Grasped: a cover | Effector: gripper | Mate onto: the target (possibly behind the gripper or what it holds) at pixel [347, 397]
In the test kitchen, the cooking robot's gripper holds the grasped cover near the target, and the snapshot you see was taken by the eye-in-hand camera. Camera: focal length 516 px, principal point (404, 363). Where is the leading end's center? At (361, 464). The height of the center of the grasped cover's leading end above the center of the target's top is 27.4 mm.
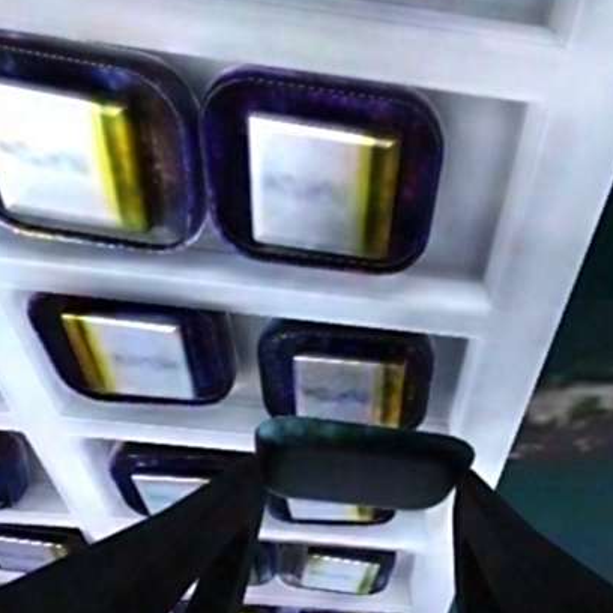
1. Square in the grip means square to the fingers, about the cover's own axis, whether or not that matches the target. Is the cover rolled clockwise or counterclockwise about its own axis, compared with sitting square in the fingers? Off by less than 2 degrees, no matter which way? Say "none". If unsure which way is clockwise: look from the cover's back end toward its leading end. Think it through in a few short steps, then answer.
Across its leading end, its midline runs from (255, 452) to (460, 475)
Square in the fingers, that would run from (256, 458) to (464, 470)
So it's rolled about 8° clockwise
=> Clockwise
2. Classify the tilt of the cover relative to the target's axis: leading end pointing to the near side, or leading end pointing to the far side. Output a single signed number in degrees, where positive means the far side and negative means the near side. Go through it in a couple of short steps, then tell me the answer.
Leading end at (361, 464)
10 mm back along its center line: (357, 508)
If it were straight, that would be at (357, 503)
The difference has a component of 6.4 px to the far side
At about 2.71 px/mm, that's 6.4 / 2.71 = 2.4 mm
Its back end leans asin(2.4 / 10) = 14° that way, so its leading end points to the near side
=> -14
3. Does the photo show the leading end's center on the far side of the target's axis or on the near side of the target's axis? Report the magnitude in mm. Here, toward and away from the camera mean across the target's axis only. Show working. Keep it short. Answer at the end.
Leading end at (361, 464), target at (347, 397)
Gap along the axis ≈ 27.4 mm
Pushed straight on, it lands at (368, 380)
Its miss has a component of 19.5 px to the near side
Scale that way ≈ 2.68 px/mm
Offset = 19.5 / 2.68 = 7.3 mm
=> 7.3 mm to the near side
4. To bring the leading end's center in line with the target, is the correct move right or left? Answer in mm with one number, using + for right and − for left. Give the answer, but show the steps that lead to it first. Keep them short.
Leading end at (361, 464), target at (347, 397)
Gap along the axis ≈ 27.4 mm
Pushed straight on, it lands at (368, 380)
Its miss has a component of 19.0 px right
Scale that way ≈ 3.75 px/mm
Offset = 19.0 / 3.75 = 5.1 mm
=> -5.1
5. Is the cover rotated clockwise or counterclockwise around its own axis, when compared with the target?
Clockwise
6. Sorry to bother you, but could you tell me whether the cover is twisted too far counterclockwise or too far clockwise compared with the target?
Clockwise
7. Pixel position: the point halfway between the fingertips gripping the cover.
(360, 483)
